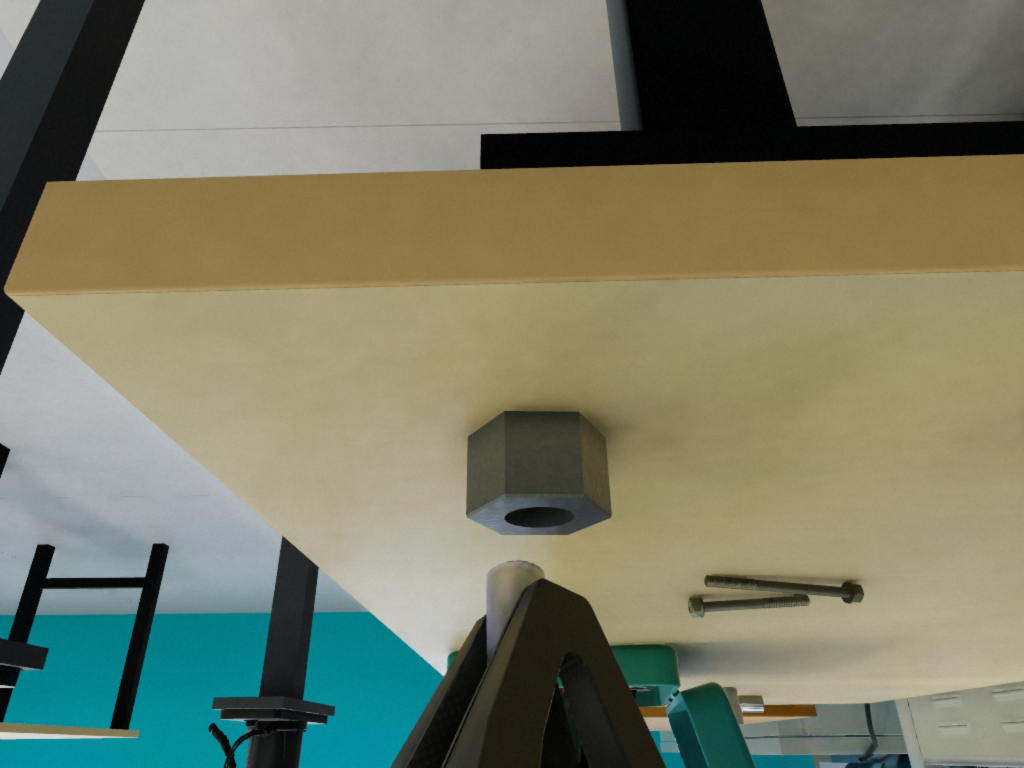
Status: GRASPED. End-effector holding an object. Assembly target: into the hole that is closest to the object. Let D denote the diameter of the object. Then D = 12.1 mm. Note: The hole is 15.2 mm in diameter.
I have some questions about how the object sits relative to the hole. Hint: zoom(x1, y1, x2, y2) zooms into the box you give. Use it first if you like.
zoom(390, 430, 580, 620)
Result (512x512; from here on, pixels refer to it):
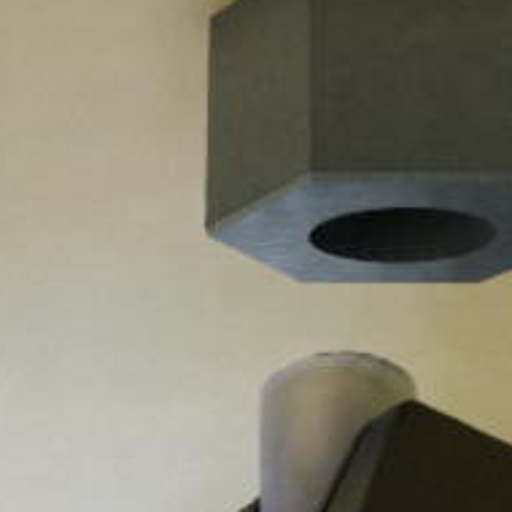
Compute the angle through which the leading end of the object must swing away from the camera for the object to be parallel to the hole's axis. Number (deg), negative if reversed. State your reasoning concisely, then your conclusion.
If it were straight, the object would be seen about 77° from end-on
It's seen about 60° from end-on
Its back end leans 77 - 60 = 17° toward the camera, so its leading end points away from the camera
Answer: -17
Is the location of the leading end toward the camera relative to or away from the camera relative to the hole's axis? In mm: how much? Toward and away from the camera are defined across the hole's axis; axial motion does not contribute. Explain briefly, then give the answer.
Leading end at (337, 388), hole at (402, 236)
Gap along the axis ≈ 12.5 mm
Pushed straight in, it lands at (335, 230)
Its miss has a component of 7.6 px toward the camera
Scale that way ≈ 3.73 px/mm
Offset = 7.6 / 3.73 = 2.0 mm
Answer: Toward, 2.0 mm
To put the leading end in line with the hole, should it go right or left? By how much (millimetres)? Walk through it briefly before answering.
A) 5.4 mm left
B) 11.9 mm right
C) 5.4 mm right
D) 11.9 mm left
Leading end at (337, 388), hole at (402, 236)
Gap along the axis ≈ 12.5 mm
Pushed straight in, it lands at (335, 230)
Its miss has a component of 66.8 px left
Scale that way ≈ 12.46 px/mm
Offset = 66.8 / 12.46 = 5.4 mm
Answer: C
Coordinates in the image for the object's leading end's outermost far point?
(340, 428)
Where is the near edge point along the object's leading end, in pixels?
(334, 346)
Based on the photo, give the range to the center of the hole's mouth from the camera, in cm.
15.4 cm
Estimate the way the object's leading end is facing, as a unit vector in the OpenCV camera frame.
[-0.04, -0.70, 0.71]
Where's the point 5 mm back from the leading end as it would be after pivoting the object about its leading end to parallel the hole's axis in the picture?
(338, 455)
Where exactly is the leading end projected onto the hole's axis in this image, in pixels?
(407, 393)
